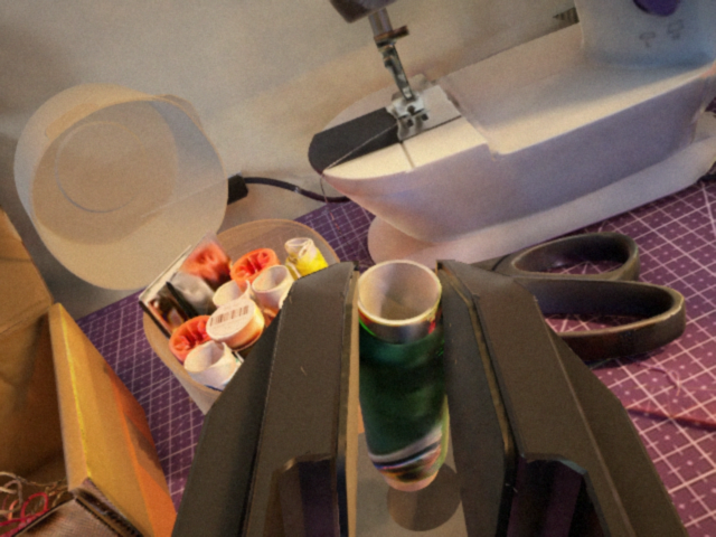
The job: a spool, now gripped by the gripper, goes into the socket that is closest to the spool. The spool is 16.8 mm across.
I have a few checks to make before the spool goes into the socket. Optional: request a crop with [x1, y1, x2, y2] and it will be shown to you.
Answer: [200, 197, 540, 537]
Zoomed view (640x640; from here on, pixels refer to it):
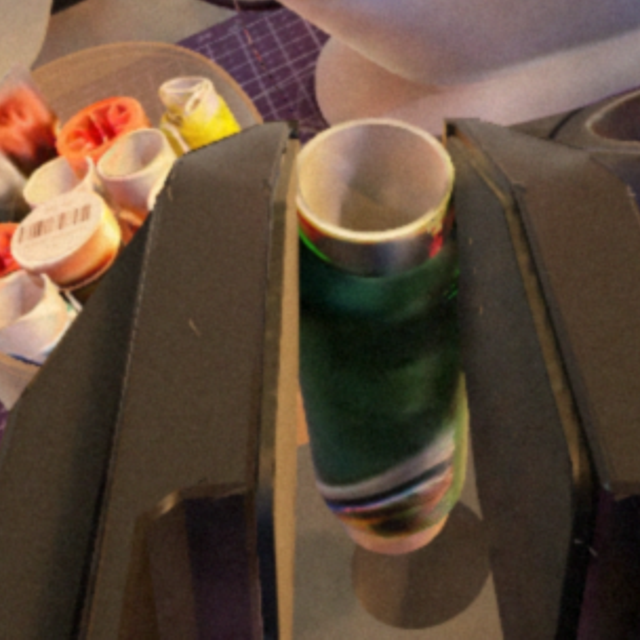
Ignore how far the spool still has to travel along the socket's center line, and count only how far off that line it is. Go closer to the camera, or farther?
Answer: Farther.
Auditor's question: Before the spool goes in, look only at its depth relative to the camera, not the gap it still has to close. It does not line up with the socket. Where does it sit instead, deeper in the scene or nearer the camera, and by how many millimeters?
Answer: Nearer the camera, 2 mm
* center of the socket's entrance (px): [420, 559]
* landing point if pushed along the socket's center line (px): [429, 573]
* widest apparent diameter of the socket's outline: 147 px
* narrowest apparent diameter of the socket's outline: 127 px
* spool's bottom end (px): [391, 499]
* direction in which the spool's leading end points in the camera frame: [0.09, 0.69, 0.72]
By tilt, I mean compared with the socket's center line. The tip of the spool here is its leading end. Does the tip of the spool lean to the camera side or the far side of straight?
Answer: It leans to the far side, by 14°.
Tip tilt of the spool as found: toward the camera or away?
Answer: As found, the tip is tilted 14° away from the camera.
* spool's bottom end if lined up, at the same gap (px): [382, 485]
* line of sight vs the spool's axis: 27 degrees
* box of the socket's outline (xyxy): [350, 495, 492, 629]
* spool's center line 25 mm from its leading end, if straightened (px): [319, 360]
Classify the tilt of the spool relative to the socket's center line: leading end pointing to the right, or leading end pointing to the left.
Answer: left
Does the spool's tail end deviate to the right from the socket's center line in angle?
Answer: yes
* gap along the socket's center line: 16 mm
